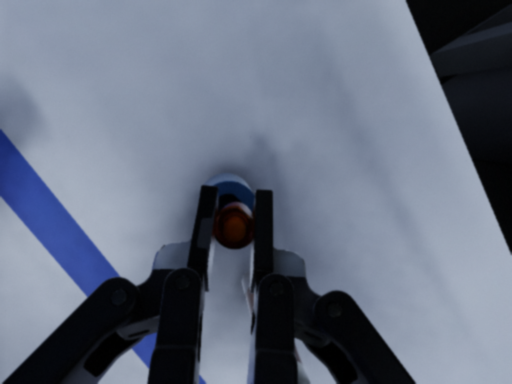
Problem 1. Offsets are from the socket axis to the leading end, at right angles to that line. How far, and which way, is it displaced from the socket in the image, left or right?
2.7 mm right
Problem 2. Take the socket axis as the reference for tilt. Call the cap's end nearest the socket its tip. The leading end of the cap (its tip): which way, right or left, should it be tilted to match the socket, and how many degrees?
Left, 5°
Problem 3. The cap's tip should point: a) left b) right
a
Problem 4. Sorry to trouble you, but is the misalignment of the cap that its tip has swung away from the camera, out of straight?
Yes
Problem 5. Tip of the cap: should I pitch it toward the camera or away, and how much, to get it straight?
Toward, 6°
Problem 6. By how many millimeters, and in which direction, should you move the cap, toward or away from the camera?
2.1 mm away from the camera
